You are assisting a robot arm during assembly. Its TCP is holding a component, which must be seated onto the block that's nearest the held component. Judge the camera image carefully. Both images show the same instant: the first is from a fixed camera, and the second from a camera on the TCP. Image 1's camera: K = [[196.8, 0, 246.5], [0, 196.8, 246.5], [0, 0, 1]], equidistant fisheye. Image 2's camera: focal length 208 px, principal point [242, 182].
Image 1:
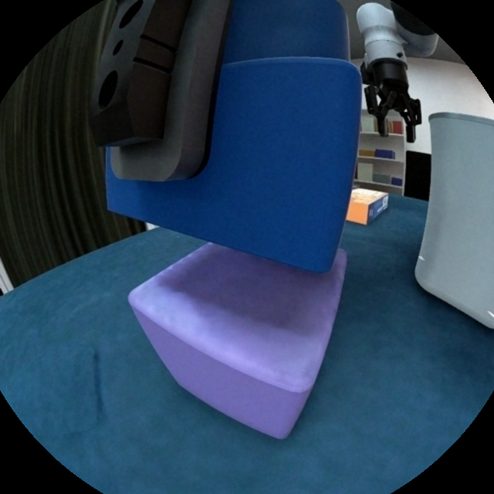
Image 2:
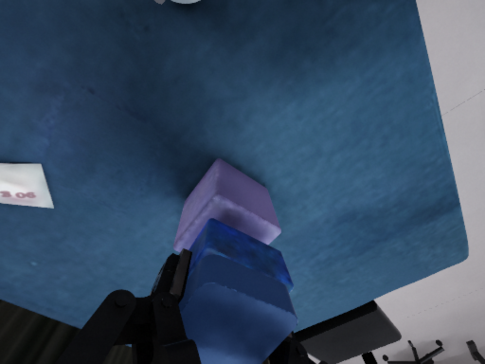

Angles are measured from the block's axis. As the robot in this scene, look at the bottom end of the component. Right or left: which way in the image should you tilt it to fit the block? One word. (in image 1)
right
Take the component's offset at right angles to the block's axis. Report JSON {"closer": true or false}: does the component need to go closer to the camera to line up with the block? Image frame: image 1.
{"closer": true}
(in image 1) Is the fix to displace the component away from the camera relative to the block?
No
